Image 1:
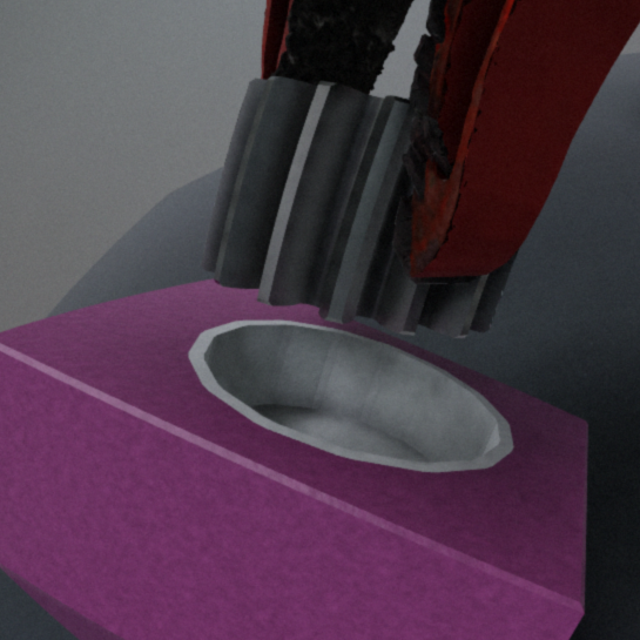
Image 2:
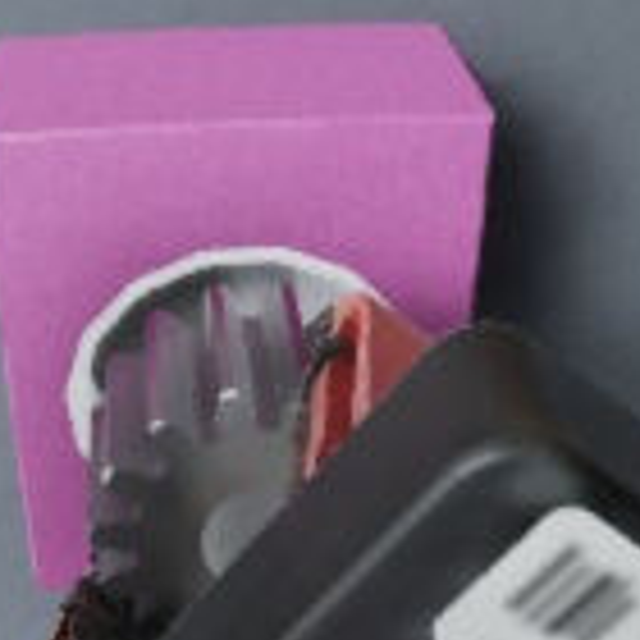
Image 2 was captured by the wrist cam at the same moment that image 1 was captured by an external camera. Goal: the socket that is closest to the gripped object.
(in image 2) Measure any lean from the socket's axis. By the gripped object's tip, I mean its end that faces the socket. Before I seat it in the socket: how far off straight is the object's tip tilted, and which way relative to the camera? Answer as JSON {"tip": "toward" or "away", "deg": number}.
{"tip": "away", "deg": 4}
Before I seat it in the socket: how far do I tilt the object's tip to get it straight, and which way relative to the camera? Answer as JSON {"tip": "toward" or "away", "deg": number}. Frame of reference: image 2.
{"tip": "toward", "deg": 4}
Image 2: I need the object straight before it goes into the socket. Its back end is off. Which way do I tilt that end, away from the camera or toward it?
Away from the camera.
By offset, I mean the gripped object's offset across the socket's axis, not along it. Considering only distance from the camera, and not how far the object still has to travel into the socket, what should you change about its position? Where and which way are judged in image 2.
Move it farther from the camera
